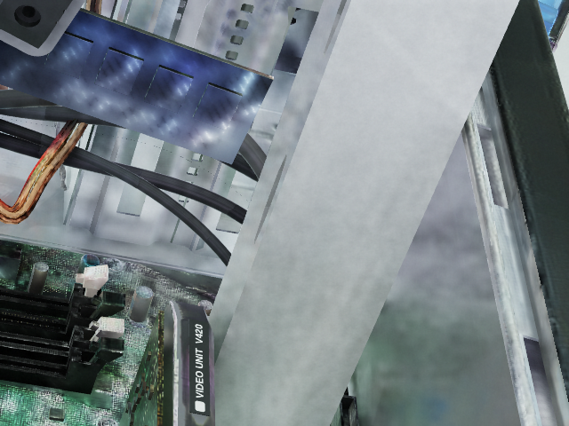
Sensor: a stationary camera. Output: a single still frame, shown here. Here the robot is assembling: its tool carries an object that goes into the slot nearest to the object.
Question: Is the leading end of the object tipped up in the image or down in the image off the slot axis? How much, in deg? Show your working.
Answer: Leading end at [252, 121]
30 mm back along its center line: [144, 83]
If it were straight, that would be at [140, 99]
The difference has a component of 16.1 px up in the image
At about 3.85 px/mm, that's 16.1 / 3.85 = 4.2 mm
Its rear end leans asin(4.2 / 30) = 8° that way, so its leading end points down in the image
Final answer: 8° down

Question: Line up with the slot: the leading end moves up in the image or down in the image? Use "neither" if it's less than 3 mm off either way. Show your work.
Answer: Leading end at [252, 121], slot at [270, 199]
Gap along the axis ≈ 8.7 mm
Pushed straight in, it lands at [284, 127]
Its miss has a component of 73.3 px up in the image
Scale that way ≈ 3.78 px/mm
Offset = 73.3 / 3.78 = 19.4 mm
Final answer: down

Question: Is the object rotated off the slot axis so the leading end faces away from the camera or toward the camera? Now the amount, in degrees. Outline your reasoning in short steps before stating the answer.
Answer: If it were straight, the object would be seen about 79° from end-on
It's seen about 80° from end-on
Its rear end leans 80 - 79 = 1° away from the camera, so its leading end points toward the camera
Final answer: 1° toward

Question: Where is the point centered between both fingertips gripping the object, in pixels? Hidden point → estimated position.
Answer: [24, 3]

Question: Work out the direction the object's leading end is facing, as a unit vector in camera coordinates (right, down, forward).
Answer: [0.93, 0.32, 0.21]

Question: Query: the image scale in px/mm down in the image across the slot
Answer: 3.8

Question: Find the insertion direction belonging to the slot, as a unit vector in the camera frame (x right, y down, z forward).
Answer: [0.96, 0.18, 0.22]

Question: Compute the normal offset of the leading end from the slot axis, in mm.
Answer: 19.4
